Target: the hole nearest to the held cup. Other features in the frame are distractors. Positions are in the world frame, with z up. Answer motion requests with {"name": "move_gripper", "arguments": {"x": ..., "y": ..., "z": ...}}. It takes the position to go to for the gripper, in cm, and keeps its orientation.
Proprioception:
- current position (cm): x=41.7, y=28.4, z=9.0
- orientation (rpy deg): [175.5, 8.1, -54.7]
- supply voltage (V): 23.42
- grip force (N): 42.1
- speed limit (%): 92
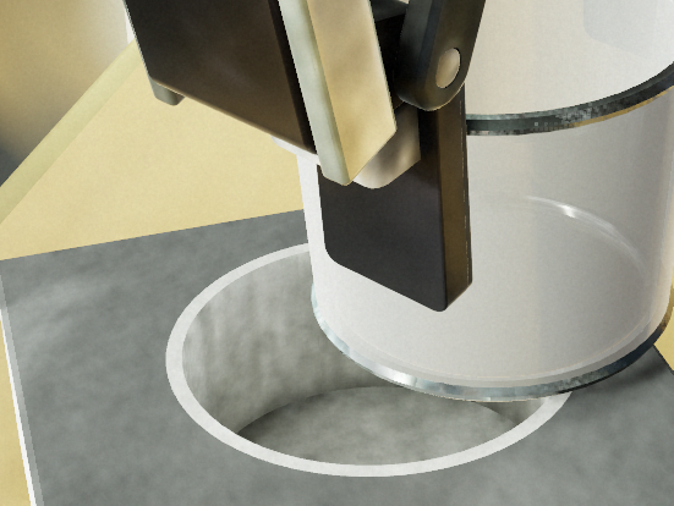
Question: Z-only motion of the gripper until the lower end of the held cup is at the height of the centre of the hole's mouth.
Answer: {"name": "move_gripper", "arguments": {"x": 41.7, "y": 28.4, "z": 8.9}}

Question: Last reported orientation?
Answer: [175.5, 8.1, -54.7]
